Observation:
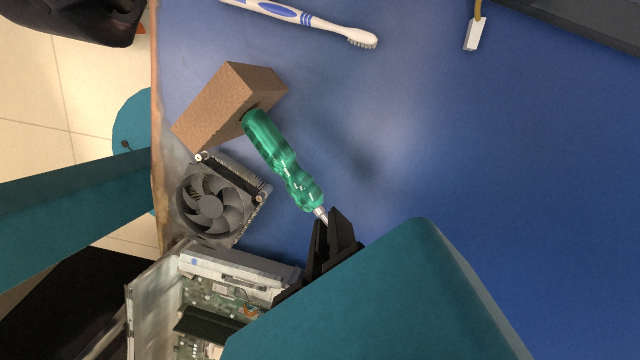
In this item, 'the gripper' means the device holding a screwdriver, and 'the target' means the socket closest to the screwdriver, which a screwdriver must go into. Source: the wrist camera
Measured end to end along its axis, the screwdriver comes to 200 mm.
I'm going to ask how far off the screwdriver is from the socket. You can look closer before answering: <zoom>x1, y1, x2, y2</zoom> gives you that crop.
<zoom>180, 80, 310, 210</zoom>
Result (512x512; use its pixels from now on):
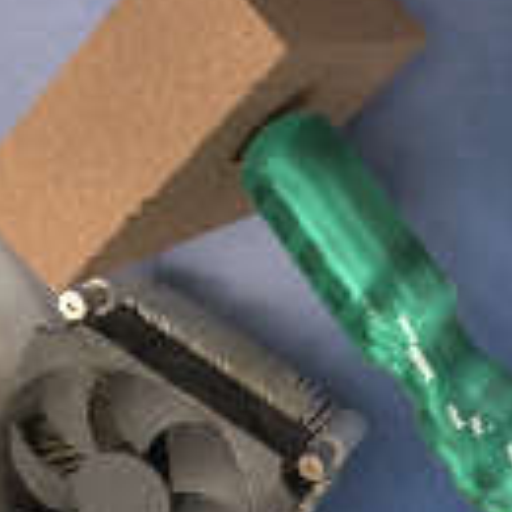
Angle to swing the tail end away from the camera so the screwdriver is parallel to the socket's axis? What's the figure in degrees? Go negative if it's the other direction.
14
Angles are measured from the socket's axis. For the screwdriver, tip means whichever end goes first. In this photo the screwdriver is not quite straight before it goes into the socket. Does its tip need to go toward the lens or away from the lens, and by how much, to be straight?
Toward the lens, 14°
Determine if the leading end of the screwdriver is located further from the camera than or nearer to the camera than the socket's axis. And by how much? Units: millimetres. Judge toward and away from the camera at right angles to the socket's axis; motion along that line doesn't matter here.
Hard to tell from this view: probably between 7.0 mm nearer and 9.0 mm further. I'd look again from closer, or from another side.
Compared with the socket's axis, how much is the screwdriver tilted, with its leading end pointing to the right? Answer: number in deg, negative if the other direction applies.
4
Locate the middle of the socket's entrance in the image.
(276, 122)
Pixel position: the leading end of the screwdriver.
(274, 138)
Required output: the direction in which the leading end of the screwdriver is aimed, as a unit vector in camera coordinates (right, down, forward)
[-0.60, -0.79, 0.08]
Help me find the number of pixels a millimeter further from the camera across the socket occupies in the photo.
1.0
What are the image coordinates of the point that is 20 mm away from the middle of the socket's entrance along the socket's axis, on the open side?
(339, 194)
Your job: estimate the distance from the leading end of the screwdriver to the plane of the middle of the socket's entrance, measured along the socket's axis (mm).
1.9 mm
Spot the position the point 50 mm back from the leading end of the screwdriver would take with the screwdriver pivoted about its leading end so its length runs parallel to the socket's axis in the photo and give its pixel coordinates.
(427, 313)
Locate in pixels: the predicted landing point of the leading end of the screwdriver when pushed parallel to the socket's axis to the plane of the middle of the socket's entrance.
(268, 131)
